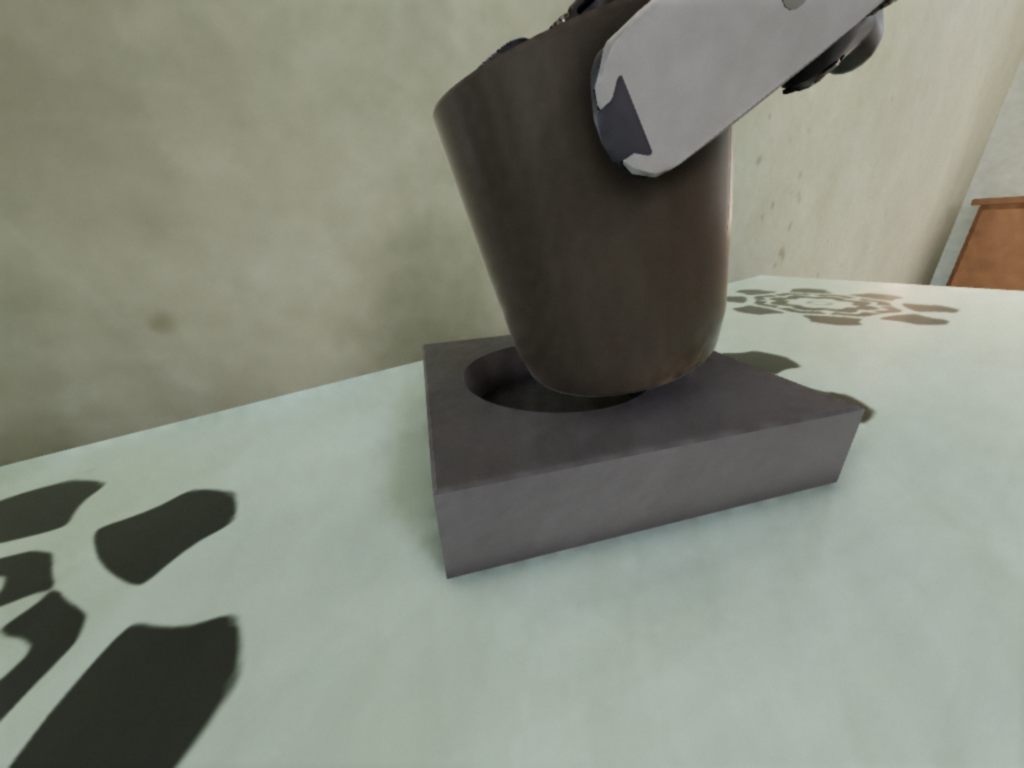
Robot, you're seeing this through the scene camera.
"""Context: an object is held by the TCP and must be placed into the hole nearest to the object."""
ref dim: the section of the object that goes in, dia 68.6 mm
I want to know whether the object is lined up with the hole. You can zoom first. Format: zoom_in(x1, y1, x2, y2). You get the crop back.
zoom_in(390, 0, 1000, 610)
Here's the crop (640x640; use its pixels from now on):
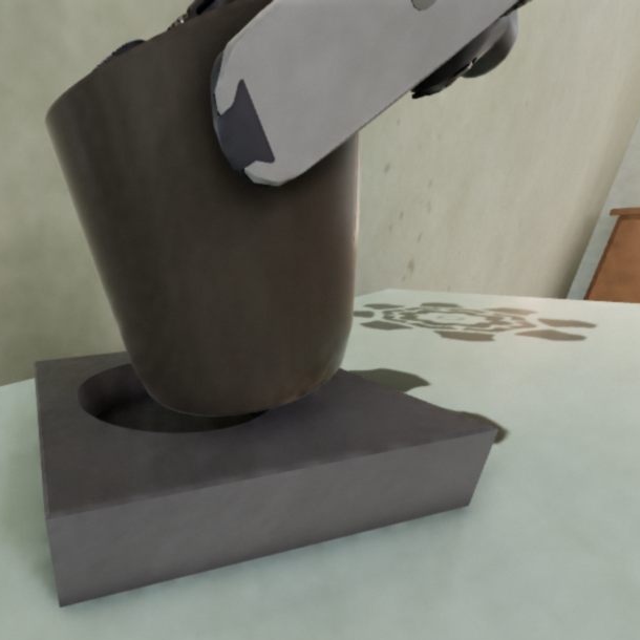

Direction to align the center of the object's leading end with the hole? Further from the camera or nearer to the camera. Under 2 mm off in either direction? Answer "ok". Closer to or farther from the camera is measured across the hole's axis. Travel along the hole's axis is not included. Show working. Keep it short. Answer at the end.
Bottom at (236, 364), hole at (173, 387)
Gap along the axis ≈ 9.2 mm
Pushed straight in, it lands at (234, 389)
Its miss has a component of 0.5 px nearer to the camera
Scale that way ≈ 1.02 px/mm
Offset = 0.5 / 1.02 = 0.5 mm
Answer: ok

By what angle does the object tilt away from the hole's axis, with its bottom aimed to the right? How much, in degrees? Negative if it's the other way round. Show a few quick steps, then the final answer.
Bottom at (236, 364)
50 mm back along its center line: (209, 206)
If it were straight, that would be at (249, 198)
The difference has a component of 40.4 px to the left
At about 3.66 px/mm, that's 40.4 / 3.66 = 11.0 mm
Its tail end leans asin(11.0 / 50) = 13° that way, so its bottom points to the right
Answer: 13

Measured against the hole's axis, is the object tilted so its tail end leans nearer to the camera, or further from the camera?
Nearer

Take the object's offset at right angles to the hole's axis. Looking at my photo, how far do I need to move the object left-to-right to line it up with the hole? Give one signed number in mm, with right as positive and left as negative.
-21.7 mm
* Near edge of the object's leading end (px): (247, 416)
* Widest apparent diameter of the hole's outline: 199 px
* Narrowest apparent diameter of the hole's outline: 73 px
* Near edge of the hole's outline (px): (162, 432)
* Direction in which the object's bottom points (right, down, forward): [0.29, 0.83, 0.47]
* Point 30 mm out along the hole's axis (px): (173, 303)
